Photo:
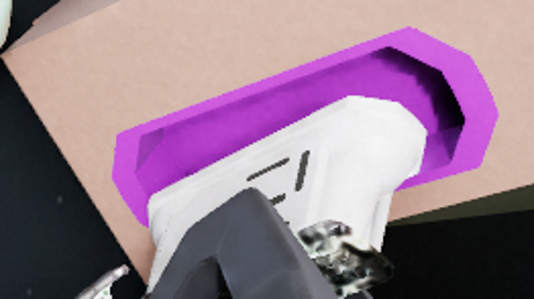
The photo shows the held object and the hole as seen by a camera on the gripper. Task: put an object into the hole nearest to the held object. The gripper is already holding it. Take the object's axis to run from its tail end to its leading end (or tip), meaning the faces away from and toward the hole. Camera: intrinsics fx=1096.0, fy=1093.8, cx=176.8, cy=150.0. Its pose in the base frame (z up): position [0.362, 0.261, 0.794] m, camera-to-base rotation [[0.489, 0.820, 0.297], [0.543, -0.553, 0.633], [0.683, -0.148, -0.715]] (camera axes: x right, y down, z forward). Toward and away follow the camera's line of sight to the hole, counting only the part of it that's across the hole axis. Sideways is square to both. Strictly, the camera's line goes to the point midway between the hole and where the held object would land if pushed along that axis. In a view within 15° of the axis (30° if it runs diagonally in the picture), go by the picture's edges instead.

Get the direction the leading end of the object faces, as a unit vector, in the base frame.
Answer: [-0.30, 0.93, -0.20]
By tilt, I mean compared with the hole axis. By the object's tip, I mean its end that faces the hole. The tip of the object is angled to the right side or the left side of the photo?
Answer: It is angled to the left side.
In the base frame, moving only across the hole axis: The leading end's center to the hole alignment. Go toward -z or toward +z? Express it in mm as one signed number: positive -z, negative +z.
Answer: -2
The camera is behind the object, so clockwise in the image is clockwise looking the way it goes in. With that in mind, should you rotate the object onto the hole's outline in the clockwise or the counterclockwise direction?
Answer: Rotate it in the clockwise direction.
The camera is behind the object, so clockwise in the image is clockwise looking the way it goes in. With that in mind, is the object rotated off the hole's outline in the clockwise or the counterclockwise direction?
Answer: It's rotated off in the counterclockwise direction.
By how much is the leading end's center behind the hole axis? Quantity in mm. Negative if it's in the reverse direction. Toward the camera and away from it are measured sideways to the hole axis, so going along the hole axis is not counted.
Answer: 3
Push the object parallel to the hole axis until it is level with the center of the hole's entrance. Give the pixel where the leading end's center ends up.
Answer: [285, 165]
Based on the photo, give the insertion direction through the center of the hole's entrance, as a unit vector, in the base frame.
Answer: [0.00, 0.97, -0.23]
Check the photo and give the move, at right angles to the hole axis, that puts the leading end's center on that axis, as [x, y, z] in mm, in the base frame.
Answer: [-2.7, 0.4, 1.7]
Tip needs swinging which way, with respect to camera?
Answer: Away from the camera.
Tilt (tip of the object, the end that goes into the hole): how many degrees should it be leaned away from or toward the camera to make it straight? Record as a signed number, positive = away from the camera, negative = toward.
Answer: 11°
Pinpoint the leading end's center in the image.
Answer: [277, 178]
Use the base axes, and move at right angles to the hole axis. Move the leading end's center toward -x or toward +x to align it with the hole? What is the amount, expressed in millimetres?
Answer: -x, 3 mm
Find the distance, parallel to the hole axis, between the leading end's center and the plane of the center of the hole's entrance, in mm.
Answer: 4 mm
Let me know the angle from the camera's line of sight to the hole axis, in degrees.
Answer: 36 degrees
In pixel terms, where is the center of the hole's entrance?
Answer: [286, 149]
